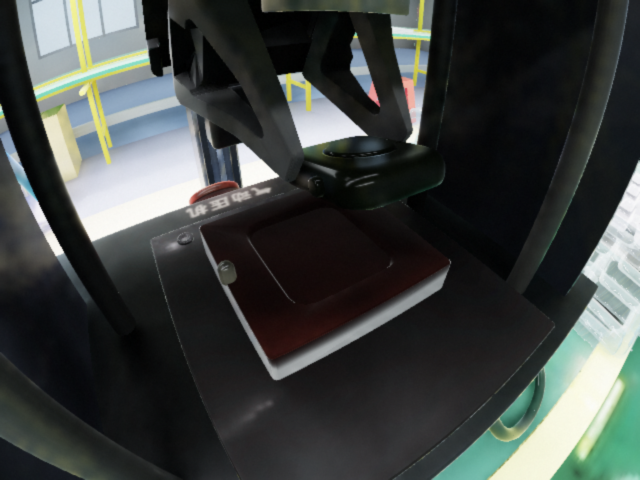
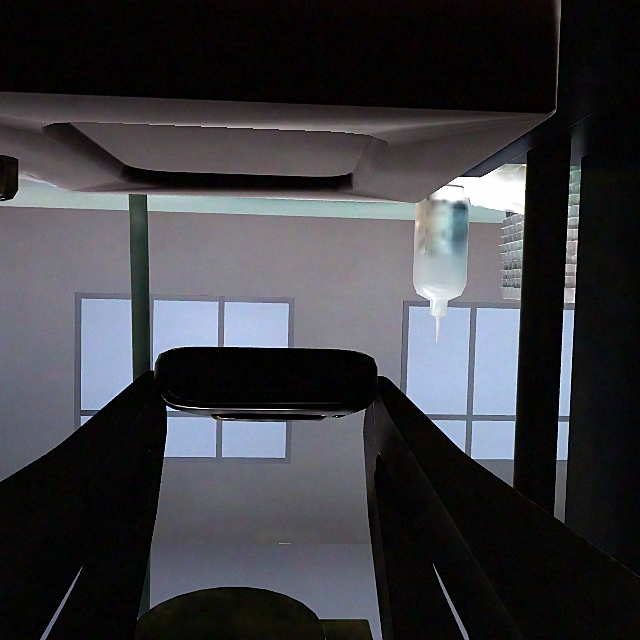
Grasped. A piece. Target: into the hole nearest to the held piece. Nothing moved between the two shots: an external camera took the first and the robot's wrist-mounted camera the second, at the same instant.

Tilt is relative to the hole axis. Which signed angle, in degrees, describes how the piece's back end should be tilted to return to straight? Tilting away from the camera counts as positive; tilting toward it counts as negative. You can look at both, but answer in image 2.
+13.5°
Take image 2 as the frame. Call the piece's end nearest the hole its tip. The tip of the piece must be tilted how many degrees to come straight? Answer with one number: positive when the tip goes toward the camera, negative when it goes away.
+13.5°
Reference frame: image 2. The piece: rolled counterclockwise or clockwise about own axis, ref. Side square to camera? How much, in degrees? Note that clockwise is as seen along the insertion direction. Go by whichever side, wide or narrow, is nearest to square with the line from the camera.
counterclockwise, 1.7 deg
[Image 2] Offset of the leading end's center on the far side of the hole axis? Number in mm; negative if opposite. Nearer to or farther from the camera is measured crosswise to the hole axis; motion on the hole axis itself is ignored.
15.6
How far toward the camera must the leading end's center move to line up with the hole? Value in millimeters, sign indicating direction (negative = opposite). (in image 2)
15.6
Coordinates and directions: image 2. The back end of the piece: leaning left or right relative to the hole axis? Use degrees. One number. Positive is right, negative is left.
-0.7
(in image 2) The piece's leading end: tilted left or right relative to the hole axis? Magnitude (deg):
right, 0.7 deg
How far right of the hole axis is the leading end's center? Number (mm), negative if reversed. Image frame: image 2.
7.7
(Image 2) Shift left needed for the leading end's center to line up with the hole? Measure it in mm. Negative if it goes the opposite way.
7.7
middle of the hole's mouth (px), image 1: [317, 242]
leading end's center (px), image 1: [362, 179]
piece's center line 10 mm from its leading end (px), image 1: [359, 149]
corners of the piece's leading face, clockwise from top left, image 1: [278, 180], [366, 156], [455, 182], [355, 220]
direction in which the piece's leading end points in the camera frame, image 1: [0.12, 0.87, 0.48]
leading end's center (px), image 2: [269, 361]
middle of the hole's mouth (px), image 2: [231, 166]
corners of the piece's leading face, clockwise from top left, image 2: [146, 343], [383, 348], [354, 374], [189, 371]
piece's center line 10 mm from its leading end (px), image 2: [268, 413]
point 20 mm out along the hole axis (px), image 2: [228, 285]
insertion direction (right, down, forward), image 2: [0.03, -1.00, -0.05]
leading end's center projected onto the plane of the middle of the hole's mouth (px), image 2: [273, 183]
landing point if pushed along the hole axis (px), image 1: [354, 260]
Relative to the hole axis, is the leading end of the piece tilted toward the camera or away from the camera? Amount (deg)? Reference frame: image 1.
toward, 11.1 deg
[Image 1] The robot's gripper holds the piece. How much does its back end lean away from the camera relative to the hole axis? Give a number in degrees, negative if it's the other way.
11.1
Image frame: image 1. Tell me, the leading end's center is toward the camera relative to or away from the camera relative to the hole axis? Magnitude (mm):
toward, 9.1 mm
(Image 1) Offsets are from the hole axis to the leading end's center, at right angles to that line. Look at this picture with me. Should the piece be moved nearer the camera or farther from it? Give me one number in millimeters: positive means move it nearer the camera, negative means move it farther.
-9.1 mm
